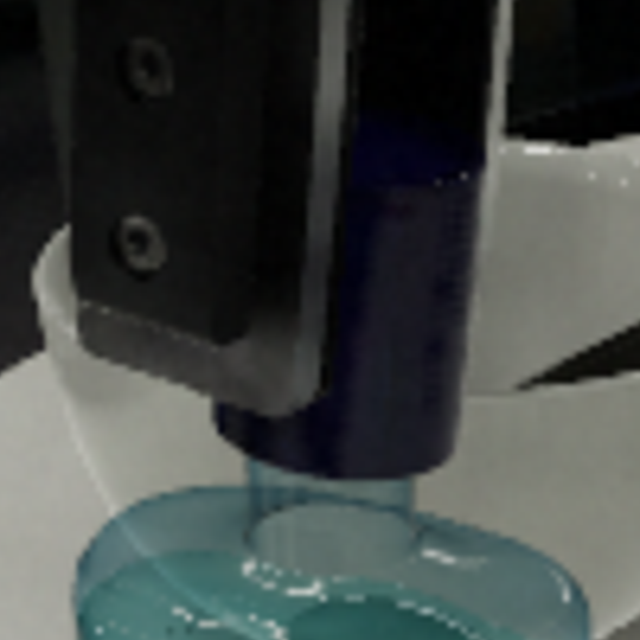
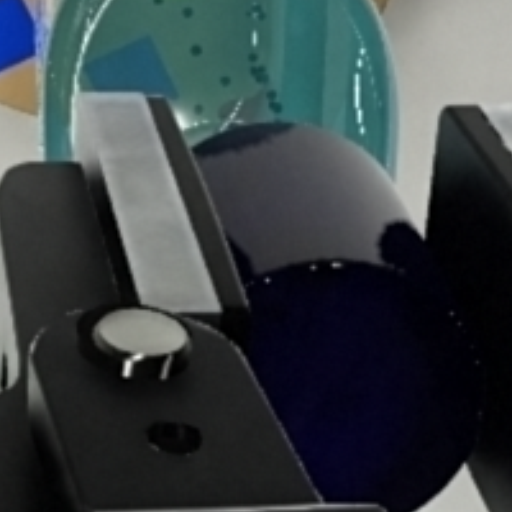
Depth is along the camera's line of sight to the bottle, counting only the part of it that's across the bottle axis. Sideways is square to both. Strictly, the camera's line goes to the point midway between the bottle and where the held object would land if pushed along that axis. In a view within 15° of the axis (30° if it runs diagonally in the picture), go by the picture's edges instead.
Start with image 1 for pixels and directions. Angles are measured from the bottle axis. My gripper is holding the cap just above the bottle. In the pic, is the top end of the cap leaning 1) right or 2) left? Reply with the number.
1

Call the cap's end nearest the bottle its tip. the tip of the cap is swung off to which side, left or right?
left

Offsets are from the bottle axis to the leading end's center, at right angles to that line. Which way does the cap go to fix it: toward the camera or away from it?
Toward the camera, 2 mm.

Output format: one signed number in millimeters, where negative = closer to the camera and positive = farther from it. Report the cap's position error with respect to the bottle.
2
